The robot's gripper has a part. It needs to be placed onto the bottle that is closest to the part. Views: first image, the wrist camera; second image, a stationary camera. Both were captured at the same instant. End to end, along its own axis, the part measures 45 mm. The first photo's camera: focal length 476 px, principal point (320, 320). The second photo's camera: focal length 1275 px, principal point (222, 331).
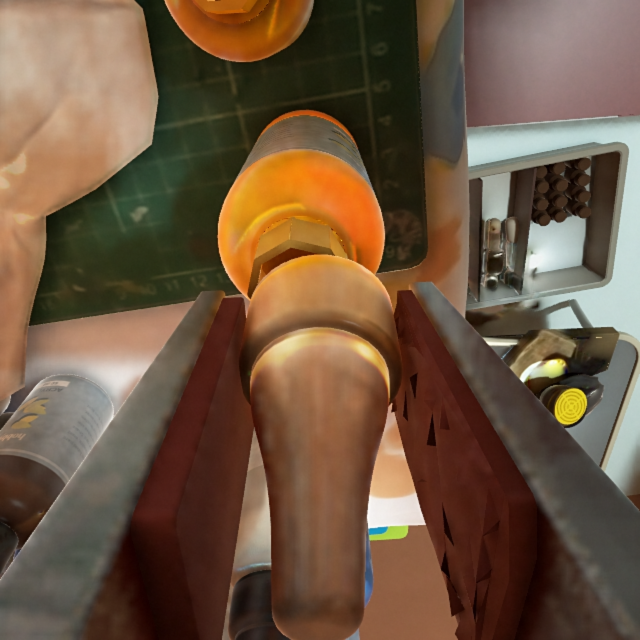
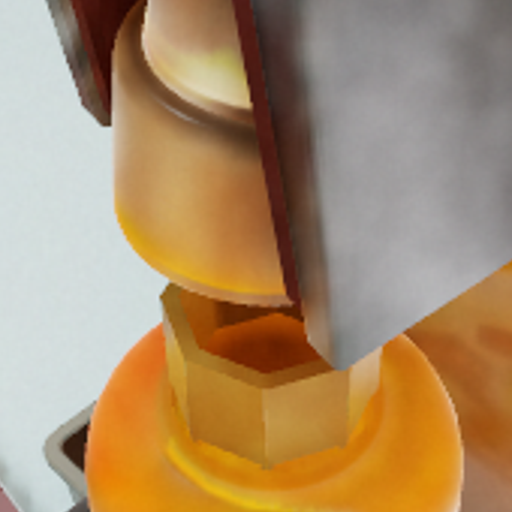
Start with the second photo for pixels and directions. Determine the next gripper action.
Swing the part's rear end 4° left, pivoting on its leading end. Shift the part 3.9 mm towards the camera. Then push it straight on.
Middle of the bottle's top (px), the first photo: (298, 288)
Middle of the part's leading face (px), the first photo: (320, 317)
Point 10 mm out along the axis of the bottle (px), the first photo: (296, 317)
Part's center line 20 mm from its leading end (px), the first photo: (319, 409)
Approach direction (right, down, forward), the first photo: [-0.01, -0.51, 0.86]
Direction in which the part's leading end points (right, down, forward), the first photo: [0.00, -0.58, 0.82]
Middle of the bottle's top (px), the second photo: (271, 299)
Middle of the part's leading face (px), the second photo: (261, 199)
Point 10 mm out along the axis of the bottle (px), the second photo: (270, 210)
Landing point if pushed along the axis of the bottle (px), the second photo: (262, 263)
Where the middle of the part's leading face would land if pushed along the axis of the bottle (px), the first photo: (320, 295)
